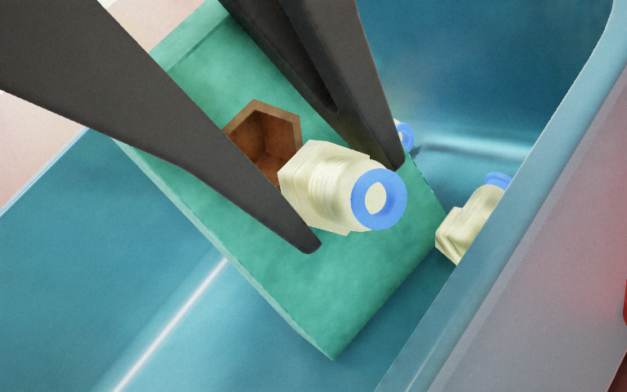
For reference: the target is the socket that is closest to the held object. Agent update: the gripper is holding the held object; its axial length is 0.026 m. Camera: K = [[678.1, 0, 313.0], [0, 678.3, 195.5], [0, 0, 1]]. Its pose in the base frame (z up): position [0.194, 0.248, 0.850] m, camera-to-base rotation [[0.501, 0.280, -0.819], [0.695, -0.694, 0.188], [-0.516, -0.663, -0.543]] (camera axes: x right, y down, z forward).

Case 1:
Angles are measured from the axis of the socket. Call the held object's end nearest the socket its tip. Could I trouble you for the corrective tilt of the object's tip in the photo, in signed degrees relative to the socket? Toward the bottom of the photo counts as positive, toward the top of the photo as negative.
-5°
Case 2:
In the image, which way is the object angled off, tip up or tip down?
Tip down
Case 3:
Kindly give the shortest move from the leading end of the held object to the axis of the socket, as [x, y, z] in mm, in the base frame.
[0.0, -0.2, 3.7]
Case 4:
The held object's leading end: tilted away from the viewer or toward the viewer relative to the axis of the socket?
Away
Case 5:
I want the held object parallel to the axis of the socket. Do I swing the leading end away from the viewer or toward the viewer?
Toward
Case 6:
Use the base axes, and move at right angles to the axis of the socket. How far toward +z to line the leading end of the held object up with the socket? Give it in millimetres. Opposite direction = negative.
+3.7
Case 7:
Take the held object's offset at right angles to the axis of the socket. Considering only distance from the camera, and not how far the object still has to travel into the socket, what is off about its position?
It is too far from the camera
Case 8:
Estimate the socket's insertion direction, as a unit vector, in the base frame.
[-1.00, -0.04, 0.00]
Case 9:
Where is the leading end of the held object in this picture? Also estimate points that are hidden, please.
(317, 184)
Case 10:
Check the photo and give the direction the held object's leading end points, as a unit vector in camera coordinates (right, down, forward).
[-0.41, -0.11, 0.90]
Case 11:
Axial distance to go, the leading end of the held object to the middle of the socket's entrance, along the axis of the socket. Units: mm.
19.6 mm
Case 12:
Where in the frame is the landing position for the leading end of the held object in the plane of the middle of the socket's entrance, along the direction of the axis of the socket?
(271, 164)
